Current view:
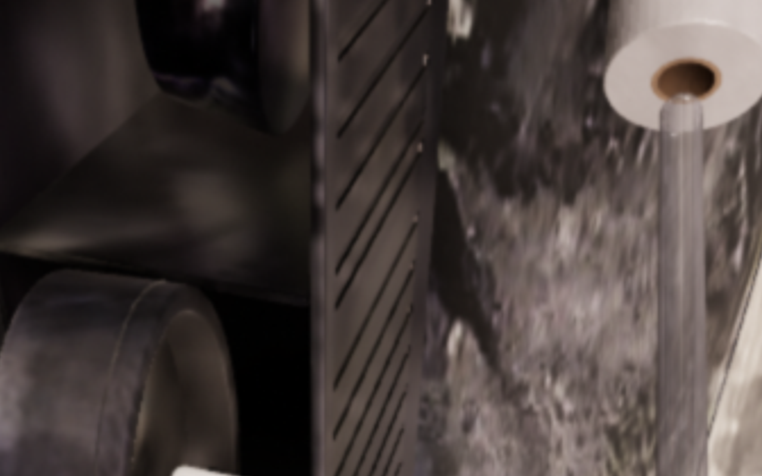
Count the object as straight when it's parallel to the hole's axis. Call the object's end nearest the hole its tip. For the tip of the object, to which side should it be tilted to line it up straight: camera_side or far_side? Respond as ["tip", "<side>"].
["tip", "camera_side"]

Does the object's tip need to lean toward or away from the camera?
It needs to lean toward the camera.

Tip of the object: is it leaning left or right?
Left.

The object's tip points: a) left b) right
a
